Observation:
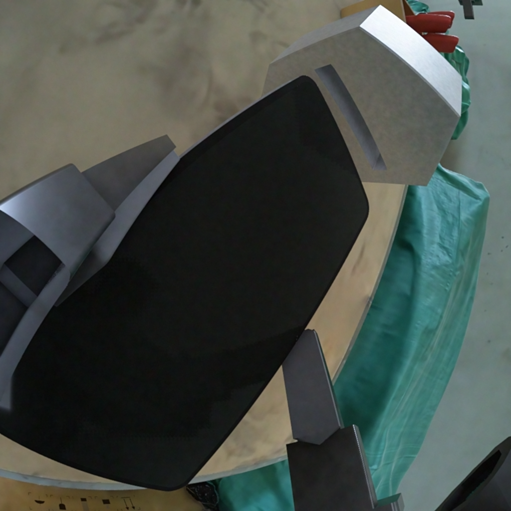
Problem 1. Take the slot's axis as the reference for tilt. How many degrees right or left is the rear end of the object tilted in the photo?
5° left.

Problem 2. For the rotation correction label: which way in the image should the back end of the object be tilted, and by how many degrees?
Right, 5°

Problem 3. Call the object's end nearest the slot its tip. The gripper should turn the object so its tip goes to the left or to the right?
So the tip goes to the left.

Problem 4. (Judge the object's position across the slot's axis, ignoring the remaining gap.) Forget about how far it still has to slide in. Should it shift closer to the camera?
No

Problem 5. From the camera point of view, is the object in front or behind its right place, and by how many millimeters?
In front, 12.7 mm

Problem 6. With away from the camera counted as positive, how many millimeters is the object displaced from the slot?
-12.7 mm

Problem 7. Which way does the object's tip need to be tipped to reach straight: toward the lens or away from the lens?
Toward the lens, by 13°.
